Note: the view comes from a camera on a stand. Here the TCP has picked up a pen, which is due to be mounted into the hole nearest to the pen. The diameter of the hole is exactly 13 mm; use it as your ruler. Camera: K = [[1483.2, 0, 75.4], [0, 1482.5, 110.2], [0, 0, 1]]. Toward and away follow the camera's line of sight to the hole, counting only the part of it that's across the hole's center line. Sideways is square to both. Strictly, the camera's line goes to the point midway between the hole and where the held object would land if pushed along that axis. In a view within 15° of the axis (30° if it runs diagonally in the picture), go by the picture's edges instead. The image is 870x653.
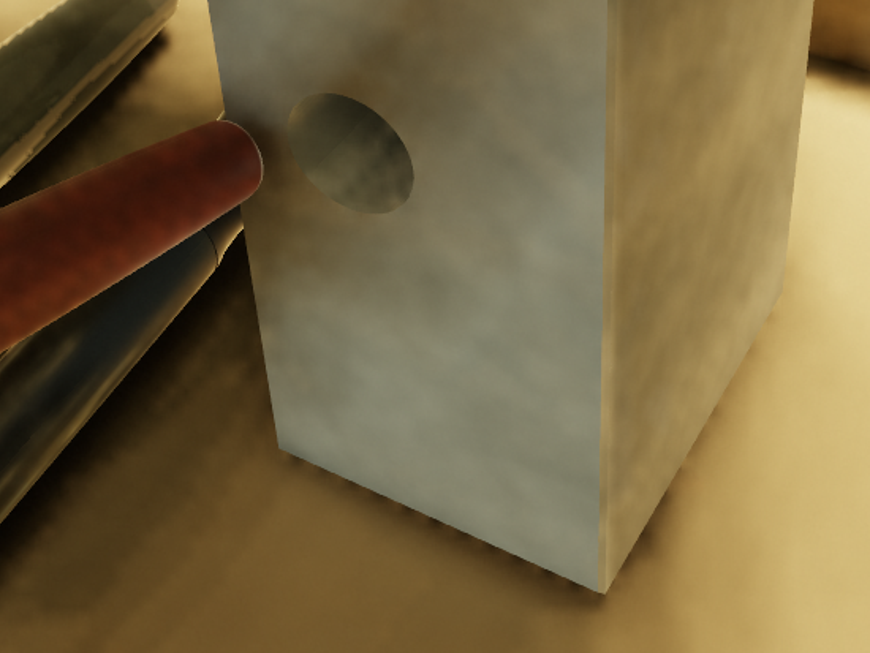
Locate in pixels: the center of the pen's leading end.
(233, 157)

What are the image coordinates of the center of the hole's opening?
(348, 154)

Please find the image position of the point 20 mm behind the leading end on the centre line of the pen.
(79, 237)

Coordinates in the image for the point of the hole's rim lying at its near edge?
(385, 120)

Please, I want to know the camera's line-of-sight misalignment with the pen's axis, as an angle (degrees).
47°

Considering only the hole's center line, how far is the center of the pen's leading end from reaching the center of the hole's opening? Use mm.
4 mm

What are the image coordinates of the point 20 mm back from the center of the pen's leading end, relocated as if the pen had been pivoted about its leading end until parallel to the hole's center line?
(100, 287)

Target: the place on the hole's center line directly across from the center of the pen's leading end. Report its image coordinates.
(325, 178)

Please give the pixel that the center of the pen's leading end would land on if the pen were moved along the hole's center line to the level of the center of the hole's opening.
(257, 134)

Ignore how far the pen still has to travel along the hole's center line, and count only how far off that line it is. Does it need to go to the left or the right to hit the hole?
right

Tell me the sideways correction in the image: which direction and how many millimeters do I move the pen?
Right, 7 mm

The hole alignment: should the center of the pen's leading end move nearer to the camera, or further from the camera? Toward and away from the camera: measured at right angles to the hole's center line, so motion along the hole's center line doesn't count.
nearer

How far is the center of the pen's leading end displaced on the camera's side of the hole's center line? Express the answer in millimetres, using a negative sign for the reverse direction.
-7

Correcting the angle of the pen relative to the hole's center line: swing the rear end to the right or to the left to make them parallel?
right

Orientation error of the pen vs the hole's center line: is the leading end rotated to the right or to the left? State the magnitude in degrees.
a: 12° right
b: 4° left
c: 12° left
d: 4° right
a

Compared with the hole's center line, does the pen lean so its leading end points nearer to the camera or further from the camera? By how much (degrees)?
further, 7°
